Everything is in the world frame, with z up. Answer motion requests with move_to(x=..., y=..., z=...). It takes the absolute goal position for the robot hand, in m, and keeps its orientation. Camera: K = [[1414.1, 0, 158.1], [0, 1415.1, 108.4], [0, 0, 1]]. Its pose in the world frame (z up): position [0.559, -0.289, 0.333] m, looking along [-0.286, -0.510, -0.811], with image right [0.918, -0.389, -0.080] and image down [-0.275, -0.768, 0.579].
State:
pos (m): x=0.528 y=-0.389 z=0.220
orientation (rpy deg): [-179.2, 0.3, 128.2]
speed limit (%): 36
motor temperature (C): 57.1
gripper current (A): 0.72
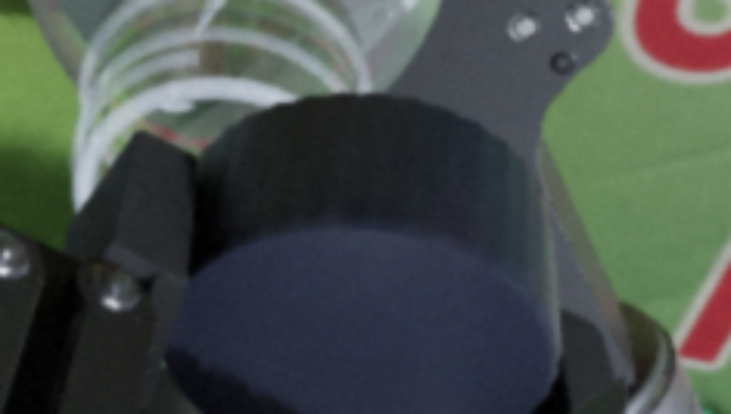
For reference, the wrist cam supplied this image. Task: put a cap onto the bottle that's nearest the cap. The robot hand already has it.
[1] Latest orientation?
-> [-179.2, 0.3, 128.2]
